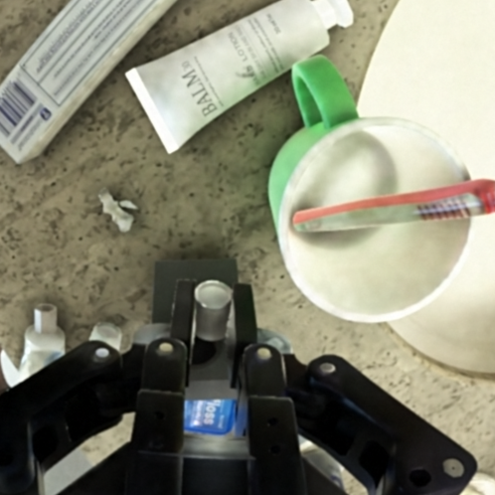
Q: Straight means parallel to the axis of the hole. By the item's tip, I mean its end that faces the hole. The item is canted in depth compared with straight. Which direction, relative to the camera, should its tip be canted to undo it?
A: Away from the camera
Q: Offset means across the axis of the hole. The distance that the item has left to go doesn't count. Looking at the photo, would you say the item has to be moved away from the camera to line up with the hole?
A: Yes
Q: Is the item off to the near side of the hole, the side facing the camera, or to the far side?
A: near
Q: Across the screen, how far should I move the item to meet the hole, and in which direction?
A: 7.4 mm to the left
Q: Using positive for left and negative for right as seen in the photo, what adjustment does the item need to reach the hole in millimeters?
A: +7.4 mm
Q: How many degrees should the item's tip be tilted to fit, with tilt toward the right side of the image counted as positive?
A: 4°
